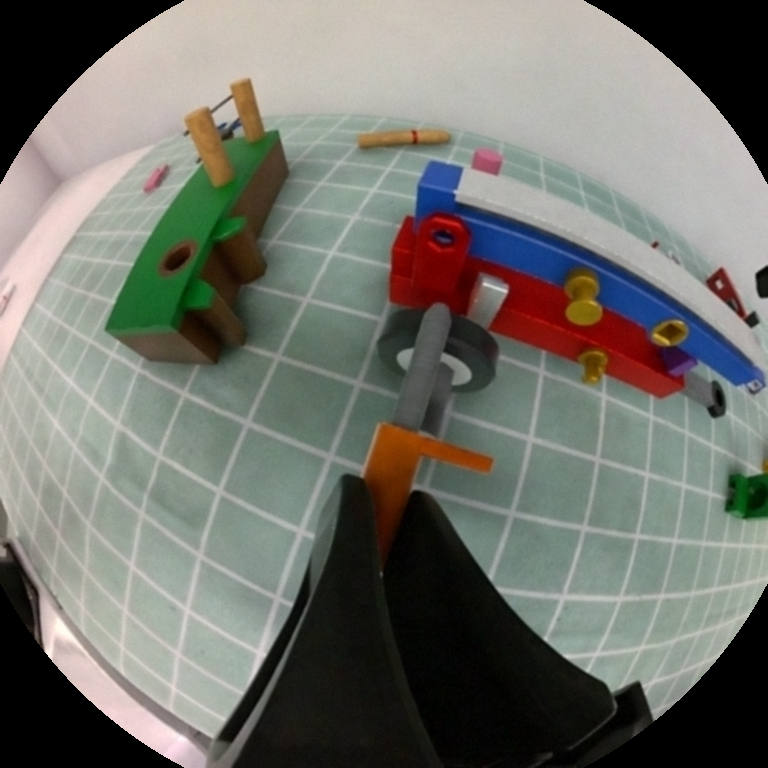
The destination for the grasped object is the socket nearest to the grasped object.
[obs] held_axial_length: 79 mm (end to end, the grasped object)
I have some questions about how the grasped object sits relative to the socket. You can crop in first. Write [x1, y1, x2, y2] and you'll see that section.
[340, 200, 560, 420]
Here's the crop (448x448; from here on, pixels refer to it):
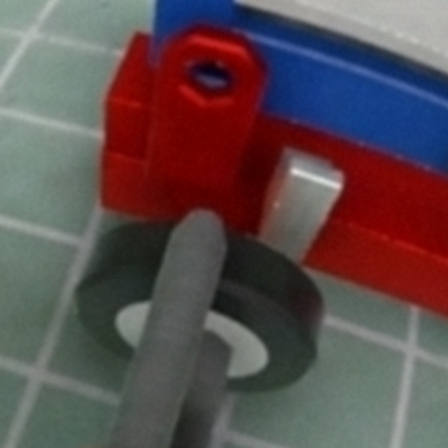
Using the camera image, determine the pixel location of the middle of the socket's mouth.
[208, 84]
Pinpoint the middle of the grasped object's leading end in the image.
[206, 217]
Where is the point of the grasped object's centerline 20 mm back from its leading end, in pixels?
[168, 345]
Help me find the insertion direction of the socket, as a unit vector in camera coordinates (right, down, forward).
[0.30, -0.90, 0.31]
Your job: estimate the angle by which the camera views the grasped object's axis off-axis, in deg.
63
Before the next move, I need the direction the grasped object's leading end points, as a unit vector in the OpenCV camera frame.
[0.31, -0.94, 0.16]
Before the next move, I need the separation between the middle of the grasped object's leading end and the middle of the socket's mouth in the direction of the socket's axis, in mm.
29.7
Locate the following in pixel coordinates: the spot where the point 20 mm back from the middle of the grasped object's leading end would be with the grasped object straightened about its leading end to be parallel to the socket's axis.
[172, 338]
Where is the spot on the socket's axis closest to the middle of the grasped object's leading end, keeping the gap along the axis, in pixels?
[168, 213]
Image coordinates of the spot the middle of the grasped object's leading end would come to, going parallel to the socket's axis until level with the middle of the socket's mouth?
[240, 85]
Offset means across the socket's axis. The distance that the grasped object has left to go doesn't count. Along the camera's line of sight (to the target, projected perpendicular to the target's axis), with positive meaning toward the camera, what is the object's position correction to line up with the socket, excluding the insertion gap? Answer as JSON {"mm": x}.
{"mm": -1.8}
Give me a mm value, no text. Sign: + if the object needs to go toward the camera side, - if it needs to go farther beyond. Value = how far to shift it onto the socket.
-1.8
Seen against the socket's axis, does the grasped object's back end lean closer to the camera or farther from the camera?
Farther
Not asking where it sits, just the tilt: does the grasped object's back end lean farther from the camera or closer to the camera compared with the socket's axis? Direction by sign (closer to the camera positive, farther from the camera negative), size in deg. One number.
-9
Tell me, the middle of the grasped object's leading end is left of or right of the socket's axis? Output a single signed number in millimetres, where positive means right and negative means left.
5.4
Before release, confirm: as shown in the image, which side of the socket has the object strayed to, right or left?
Right
